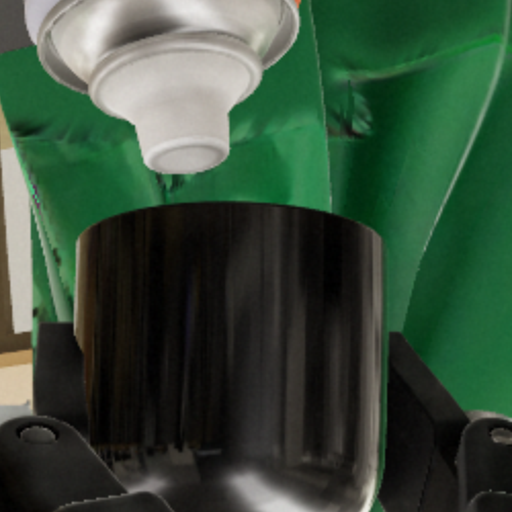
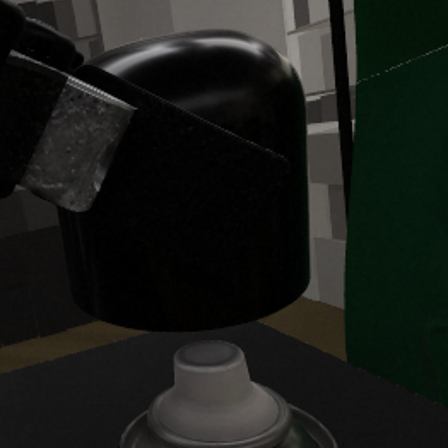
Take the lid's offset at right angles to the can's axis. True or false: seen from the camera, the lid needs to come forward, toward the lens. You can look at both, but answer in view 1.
False
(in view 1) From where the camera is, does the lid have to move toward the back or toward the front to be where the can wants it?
back
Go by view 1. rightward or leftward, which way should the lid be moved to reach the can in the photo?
leftward
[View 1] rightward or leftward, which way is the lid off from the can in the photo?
rightward
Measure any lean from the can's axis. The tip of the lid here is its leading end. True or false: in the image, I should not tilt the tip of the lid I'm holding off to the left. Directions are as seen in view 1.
False
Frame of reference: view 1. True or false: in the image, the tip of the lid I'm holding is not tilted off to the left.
True
